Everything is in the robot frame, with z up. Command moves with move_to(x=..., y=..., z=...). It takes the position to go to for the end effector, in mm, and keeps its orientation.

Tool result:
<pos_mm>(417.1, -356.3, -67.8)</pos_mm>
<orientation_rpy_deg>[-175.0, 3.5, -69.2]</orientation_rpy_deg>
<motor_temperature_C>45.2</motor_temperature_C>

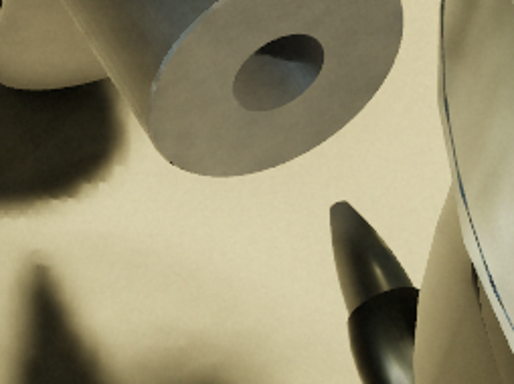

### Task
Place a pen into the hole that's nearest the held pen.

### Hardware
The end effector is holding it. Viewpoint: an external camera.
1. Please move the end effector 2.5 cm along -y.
move_to(x=417.1, y=-381.3, z=-67.8)
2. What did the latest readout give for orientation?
[-175.0, 3.5, -69.2]
